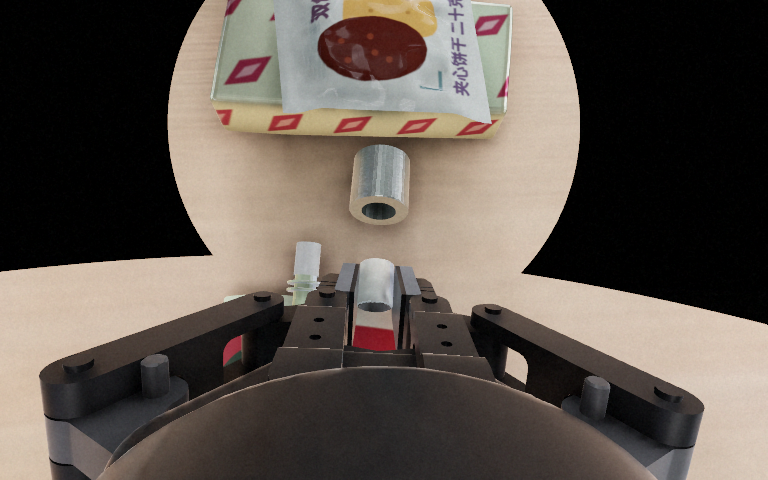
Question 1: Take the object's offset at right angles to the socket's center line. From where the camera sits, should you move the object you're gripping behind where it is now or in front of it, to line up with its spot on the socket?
Behind
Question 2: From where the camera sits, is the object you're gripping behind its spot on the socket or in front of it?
In front
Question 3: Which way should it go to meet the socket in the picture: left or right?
Left
